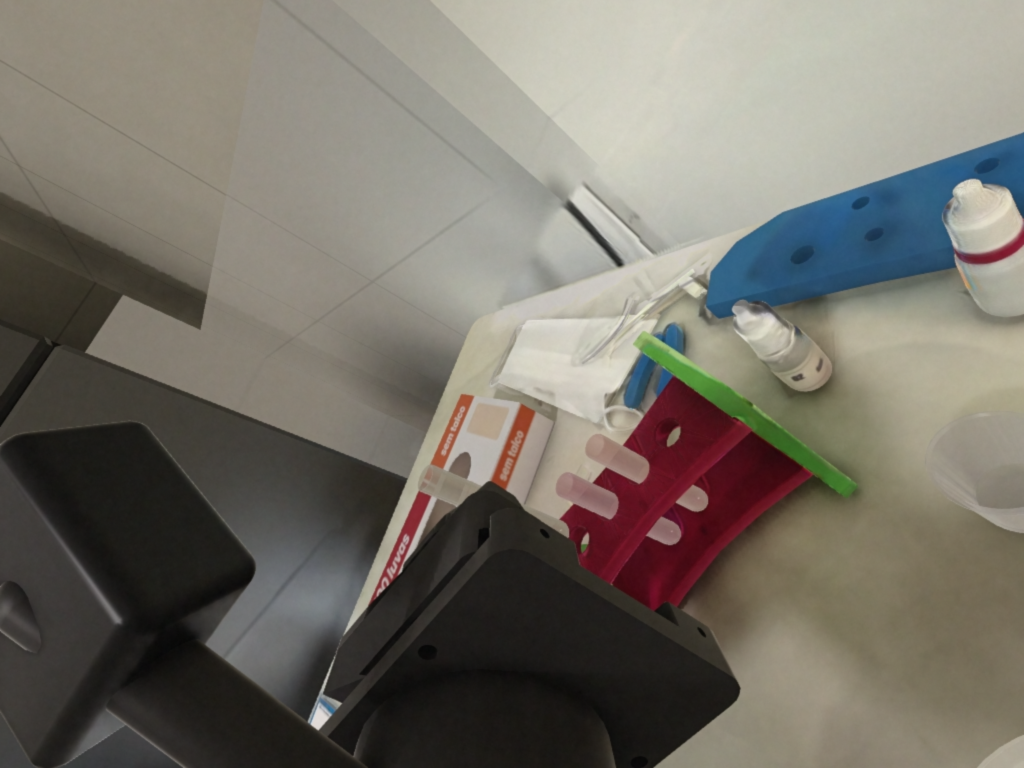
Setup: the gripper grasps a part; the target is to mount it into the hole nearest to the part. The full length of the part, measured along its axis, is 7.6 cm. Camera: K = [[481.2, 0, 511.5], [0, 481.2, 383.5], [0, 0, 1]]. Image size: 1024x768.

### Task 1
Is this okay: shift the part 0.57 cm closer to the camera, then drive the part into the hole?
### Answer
Yes. It's already straight, so go ahead.
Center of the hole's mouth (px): [577, 540]
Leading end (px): [565, 535]
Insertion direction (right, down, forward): [0.76, 0.43, 0.49]
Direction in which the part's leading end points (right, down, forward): [0.76, 0.44, 0.48]
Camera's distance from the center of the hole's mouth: 23.0 cm
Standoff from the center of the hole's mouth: 0.24 cm
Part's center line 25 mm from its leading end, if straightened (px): [524, 519]
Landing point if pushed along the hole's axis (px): [569, 537]
